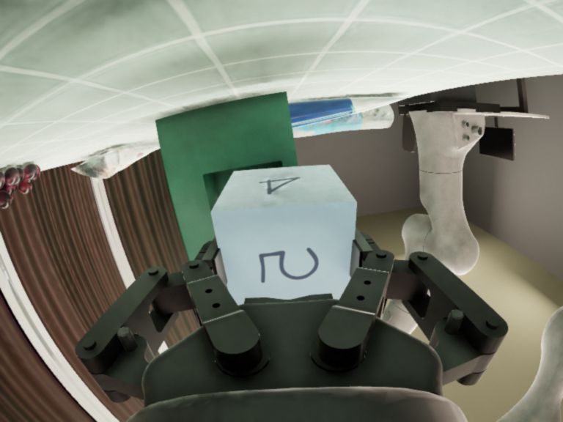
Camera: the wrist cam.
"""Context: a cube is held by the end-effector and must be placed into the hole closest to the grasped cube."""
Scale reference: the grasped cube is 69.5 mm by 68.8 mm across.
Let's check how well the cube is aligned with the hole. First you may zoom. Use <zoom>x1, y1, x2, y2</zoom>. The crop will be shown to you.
<zoom>80, 80, 380, 380</zoom>
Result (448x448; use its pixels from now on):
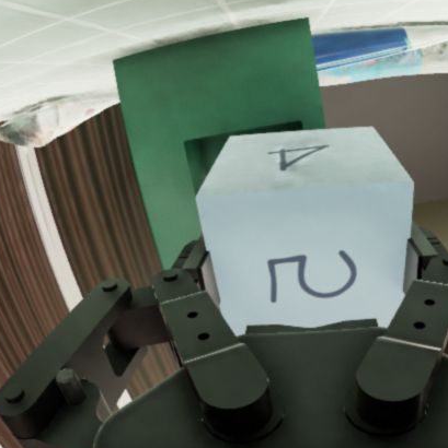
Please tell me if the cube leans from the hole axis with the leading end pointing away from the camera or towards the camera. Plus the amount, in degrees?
7.3° towards
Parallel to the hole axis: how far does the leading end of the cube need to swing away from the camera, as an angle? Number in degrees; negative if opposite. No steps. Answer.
7.3
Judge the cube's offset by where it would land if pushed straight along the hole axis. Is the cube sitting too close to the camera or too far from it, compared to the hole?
Too close
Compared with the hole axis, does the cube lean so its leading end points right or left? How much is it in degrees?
1.4° left
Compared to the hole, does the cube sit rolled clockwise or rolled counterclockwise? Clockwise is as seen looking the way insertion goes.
Clockwise
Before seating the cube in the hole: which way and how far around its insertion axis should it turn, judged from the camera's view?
counterclockwise 4.9°
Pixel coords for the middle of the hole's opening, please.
(251, 187)
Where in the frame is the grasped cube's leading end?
(305, 195)
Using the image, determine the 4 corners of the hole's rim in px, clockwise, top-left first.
(183, 141), (301, 120), (318, 233), (208, 248)
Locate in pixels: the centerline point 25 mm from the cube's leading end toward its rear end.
(307, 218)
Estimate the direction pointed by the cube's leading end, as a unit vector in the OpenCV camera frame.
[-0.01, -0.41, 0.91]
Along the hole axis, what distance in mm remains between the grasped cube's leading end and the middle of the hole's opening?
32.7 mm
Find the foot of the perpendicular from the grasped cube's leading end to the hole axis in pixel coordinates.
(244, 205)
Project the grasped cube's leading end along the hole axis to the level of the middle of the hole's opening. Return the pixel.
(304, 179)
